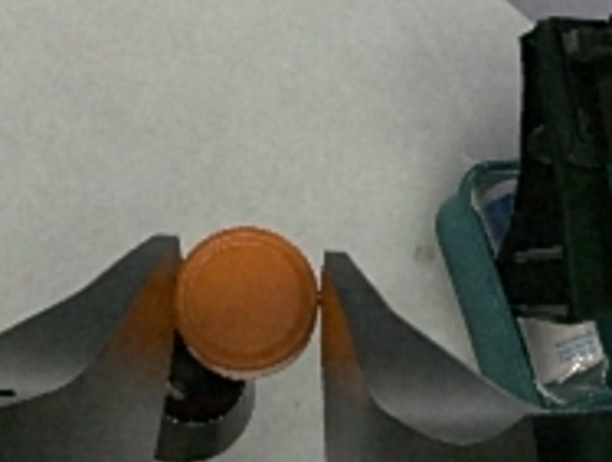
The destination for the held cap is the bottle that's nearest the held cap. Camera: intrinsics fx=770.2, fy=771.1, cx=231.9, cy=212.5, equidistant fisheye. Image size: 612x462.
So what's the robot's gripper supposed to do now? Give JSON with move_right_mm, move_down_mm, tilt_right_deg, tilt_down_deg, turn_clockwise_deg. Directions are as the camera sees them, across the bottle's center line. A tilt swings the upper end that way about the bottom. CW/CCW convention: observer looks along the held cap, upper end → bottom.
{"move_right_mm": -2.8, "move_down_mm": 1.0, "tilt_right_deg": 17, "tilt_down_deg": -11, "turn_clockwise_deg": 0}
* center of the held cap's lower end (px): (247, 310)
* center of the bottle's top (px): (205, 352)
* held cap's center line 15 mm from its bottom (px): (245, 298)
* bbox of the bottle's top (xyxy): [156, 306, 252, 400]
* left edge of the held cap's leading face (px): (178, 307)
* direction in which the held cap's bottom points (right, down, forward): [0.05, 0.27, 0.96]
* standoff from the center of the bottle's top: 29.0 mm
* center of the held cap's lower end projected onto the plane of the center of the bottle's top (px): (216, 349)
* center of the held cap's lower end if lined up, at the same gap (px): (234, 313)
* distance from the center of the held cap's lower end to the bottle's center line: 2.9 mm
